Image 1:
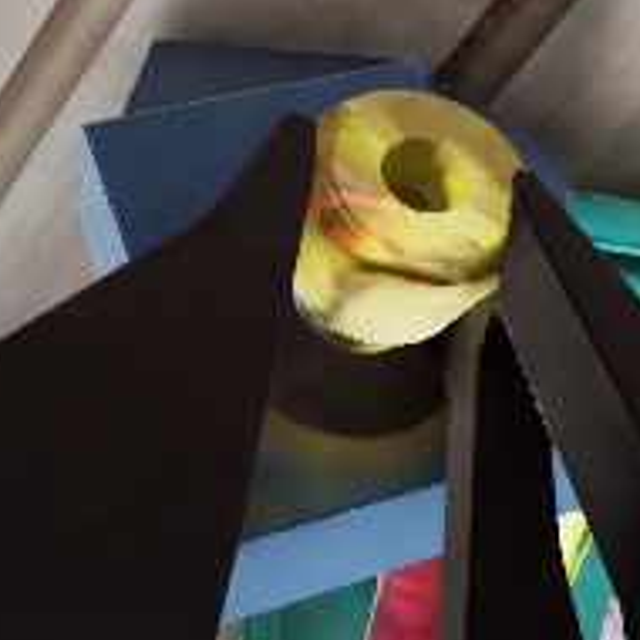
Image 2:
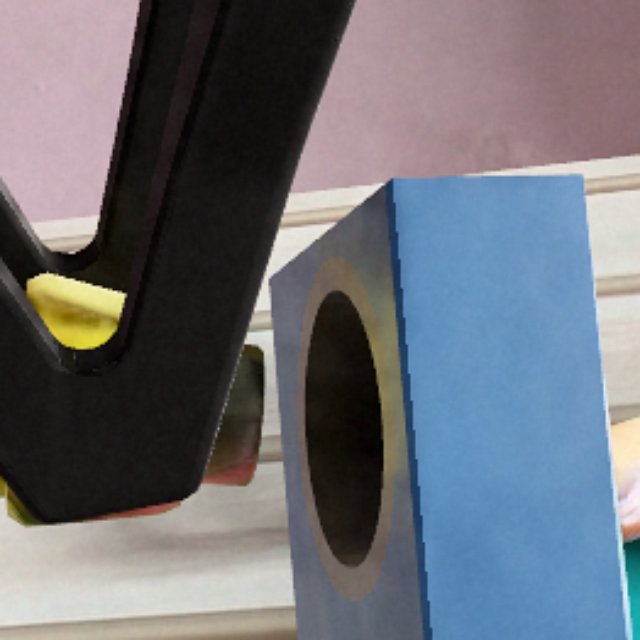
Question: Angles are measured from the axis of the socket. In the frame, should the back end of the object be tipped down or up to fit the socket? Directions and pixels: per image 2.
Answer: down
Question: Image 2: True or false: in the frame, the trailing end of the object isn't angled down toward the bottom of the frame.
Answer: True
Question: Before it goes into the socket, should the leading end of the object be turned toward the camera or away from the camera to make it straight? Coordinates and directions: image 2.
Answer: away
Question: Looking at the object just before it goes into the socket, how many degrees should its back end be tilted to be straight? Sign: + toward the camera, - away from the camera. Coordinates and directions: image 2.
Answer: +6°
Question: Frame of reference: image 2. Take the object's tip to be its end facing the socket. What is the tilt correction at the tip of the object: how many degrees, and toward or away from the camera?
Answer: 6° away from the camera
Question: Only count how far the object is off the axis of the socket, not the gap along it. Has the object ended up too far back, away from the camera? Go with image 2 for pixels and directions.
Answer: No
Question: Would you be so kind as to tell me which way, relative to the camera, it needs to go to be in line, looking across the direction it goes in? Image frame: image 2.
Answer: Away from the camera
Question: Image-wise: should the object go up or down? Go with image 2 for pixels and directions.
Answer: Down
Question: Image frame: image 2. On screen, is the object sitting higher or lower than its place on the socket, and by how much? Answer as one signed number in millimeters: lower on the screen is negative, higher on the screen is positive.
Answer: +1.7 mm
